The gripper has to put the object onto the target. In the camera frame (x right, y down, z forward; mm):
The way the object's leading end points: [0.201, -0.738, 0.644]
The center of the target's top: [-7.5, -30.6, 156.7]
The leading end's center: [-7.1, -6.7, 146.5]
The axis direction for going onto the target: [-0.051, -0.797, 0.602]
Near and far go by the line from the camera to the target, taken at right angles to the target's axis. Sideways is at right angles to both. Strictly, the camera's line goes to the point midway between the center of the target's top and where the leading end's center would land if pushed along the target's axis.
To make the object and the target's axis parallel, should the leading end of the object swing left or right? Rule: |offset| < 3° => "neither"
left
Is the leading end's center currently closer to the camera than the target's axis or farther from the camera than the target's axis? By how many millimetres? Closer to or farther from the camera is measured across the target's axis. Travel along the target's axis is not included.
farther, 6 mm
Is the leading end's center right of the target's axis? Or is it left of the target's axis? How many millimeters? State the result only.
left, 1 mm
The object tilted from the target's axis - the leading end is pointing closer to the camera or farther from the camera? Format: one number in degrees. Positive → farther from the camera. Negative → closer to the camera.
4
